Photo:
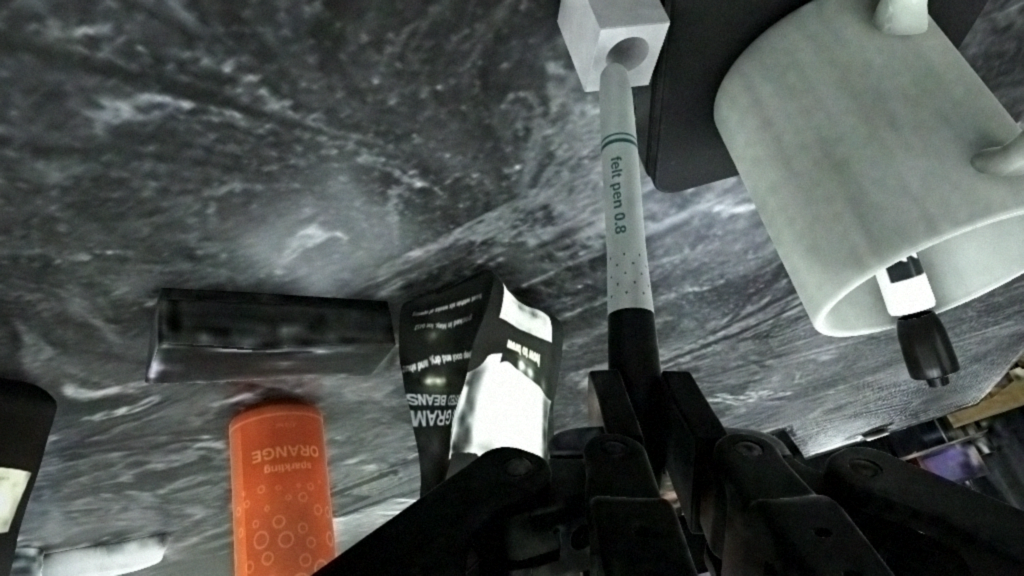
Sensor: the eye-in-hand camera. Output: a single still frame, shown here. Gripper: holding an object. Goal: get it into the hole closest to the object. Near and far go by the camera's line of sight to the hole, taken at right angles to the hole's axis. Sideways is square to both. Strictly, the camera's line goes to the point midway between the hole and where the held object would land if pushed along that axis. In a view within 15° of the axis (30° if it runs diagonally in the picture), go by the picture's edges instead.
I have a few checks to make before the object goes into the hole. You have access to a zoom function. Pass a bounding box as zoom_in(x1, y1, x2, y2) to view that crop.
zoom_in(520, 0, 710, 190)
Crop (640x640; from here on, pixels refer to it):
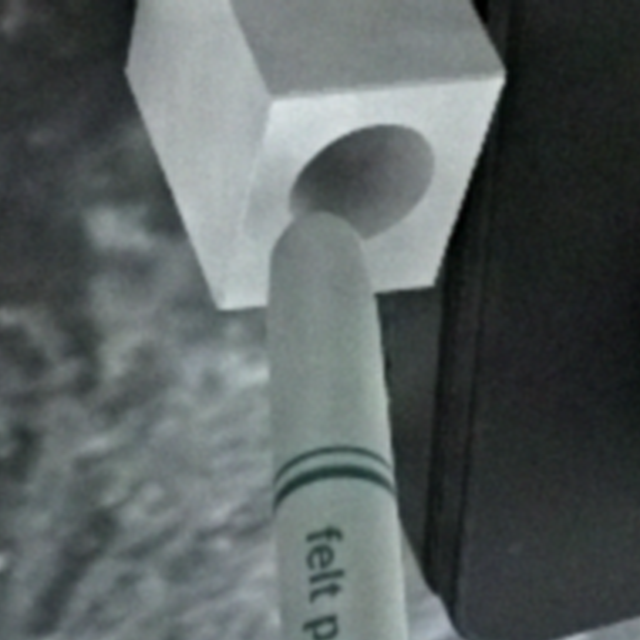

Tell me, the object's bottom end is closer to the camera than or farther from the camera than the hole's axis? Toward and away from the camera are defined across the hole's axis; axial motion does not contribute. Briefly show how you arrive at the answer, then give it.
Leading end at (315, 230), hole at (361, 186)
Gap along the axis ≈ 5.3 mm
Pushed straight in, it lands at (299, 192)
Its miss has a component of 23.9 px closer to the camera
Scale that way ≈ 7.11 px/mm
Offset = 23.9 / 7.11 = 3.4 mm
Answer: Closer

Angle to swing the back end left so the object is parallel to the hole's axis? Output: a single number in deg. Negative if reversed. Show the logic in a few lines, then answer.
Leading end at (315, 230)
30 mm back along its center line: (334, 485)
If it were straight, that would be at (416, 466)
The difference has a component of 83.1 px left
At about 11.45 px/mm, that's 83.1 / 11.45 = 7.3 mm
Its back end leans asin(7.3 / 30) = 14° that way, so its leading end points right
Answer: -14

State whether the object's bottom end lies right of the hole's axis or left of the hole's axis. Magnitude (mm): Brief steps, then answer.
Leading end at (315, 230), hole at (361, 186)
Gap along the axis ≈ 5.3 mm
Pushed straight in, it lands at (299, 192)
Its miss has a component of 59.3 px left
Scale that way ≈ 10.71 px/mm
Offset = 59.3 / 10.71 = 5.5 mm
Answer: Left, 5.5 mm

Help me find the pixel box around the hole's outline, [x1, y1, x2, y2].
[287, 124, 434, 245]

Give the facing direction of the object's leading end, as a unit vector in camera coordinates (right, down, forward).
[0.01, -0.91, 0.42]

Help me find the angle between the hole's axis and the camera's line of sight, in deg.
48 deg
